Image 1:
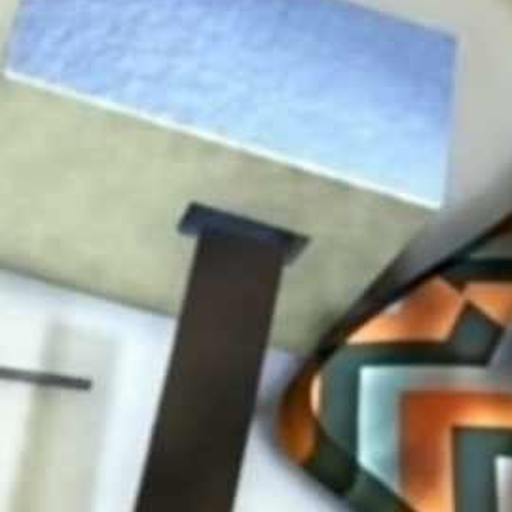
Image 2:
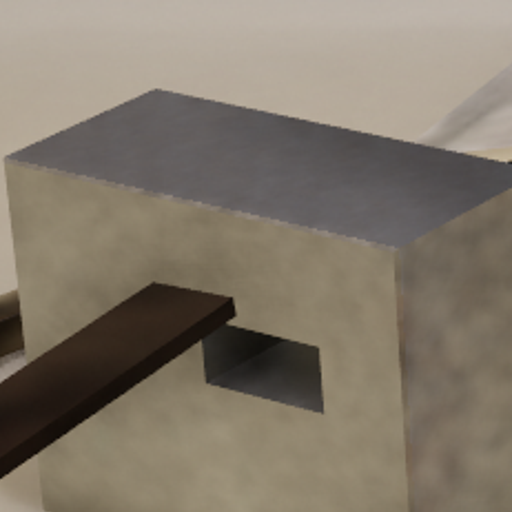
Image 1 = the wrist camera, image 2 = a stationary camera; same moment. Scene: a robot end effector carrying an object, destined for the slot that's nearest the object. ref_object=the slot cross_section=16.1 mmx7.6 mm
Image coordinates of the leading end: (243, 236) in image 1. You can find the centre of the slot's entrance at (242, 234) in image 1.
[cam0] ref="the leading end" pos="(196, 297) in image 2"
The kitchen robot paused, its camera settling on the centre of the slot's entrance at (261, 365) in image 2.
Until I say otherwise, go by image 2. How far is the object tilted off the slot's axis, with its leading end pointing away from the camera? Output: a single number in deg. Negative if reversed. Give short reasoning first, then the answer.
Leading end at (196, 297)
20 mm back along its center line: (69, 384)
If it were straight, that would be at (68, 364)
The difference has a component of 9.3 px away from the camera
At about 6.7 px/mm, that's 9.3 / 6.7 = 1.4 mm
Its back end leans asin(1.4 / 20) = 4° that way, so its leading end points toward the camera
Answer: -4

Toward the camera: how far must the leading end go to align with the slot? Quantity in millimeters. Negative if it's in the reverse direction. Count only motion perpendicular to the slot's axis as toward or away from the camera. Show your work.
Image 2: leading end at (196, 297), slot at (261, 365)
Image 1: leading end at (243, 236), slot at (242, 234)
Let g be the gap along the axis, d the offset away from image 2's camera, and s the offset downward in image 2
s ≈ -9.4 mm
In image 2 it looks 2.5 mm out along the axis: 0.71 g + 0.7 d + 0.01 s = 2.5
In image 1 it looks 0.2 mm across the axis (right is positive): -0.95 d + 0.31 s = 0.2
Solving: g = 6.9 mm, d = -3.3 mm
Answer: -3.3
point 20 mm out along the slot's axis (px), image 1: (218, 372)
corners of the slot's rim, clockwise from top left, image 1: (191, 201), (312, 237), (290, 267), (173, 232)
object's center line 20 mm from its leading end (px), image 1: (210, 391)
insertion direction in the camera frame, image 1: [0.19, -0.89, 0.41]
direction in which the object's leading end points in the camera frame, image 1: [0.22, -0.93, 0.30]
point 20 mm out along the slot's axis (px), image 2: (138, 433)
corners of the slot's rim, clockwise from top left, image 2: (199, 317), (319, 347), (324, 414), (205, 383)
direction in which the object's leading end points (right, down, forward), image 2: [0.56, -0.51, 0.65]
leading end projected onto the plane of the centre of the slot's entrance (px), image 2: (237, 275)
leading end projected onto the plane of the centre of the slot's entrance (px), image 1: (251, 189)
